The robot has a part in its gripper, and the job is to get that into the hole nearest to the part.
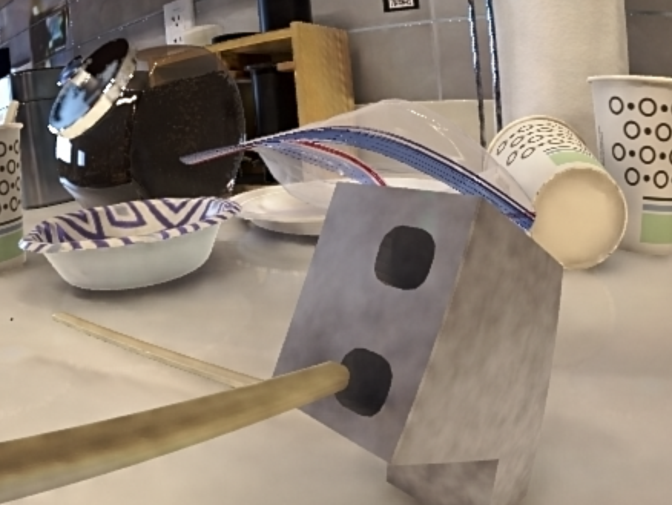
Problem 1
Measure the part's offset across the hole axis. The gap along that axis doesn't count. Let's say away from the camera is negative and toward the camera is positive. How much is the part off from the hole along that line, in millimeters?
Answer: -3.6 mm
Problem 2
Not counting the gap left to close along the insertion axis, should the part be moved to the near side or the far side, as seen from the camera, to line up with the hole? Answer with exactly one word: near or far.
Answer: near
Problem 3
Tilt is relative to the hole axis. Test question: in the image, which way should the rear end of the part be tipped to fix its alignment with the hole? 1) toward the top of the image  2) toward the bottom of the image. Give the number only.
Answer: 1
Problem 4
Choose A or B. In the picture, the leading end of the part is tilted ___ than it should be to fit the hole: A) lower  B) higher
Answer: B
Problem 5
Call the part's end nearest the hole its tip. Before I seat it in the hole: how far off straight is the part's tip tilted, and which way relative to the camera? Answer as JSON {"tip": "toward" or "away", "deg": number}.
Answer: {"tip": "away", "deg": 11}
